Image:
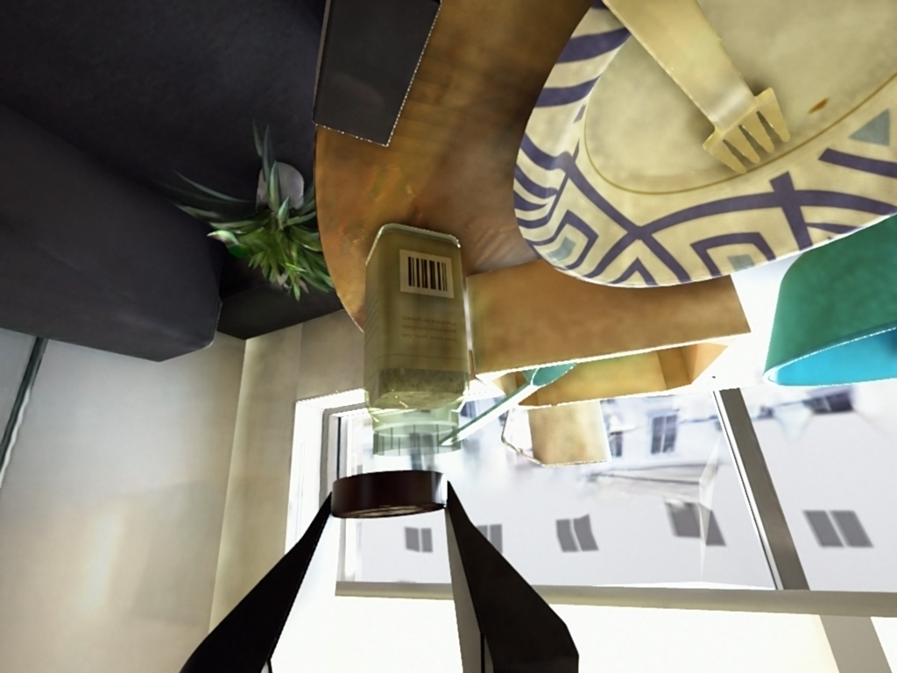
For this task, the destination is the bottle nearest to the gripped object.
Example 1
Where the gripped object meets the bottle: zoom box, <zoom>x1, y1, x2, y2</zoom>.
<zoom>250, 360, 500, 610</zoom>
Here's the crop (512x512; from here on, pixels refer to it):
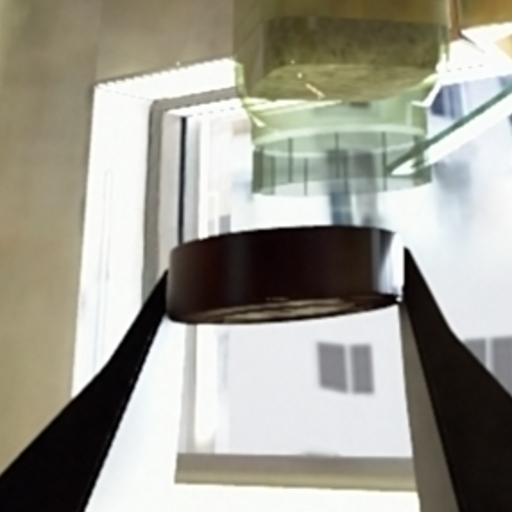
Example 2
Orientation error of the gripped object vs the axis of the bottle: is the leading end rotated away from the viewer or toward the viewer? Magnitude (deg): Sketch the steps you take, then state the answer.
If it were straight, the gripped object would be seen about 88° from end-on
It's seen about 81° from end-on
Its back end leans 88 - 81 = 7° toward the viewer, so its leading end points away from the viewer
Answer: away, 7°
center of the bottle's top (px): x=342, y=187
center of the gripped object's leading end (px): x=287, y=246
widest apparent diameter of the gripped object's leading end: 232 px
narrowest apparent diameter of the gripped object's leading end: 37 px
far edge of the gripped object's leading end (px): x=291, y=262
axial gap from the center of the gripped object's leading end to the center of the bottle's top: 11.5 mm
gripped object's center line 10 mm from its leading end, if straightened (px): x=288, y=301
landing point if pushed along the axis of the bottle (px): x=287, y=185
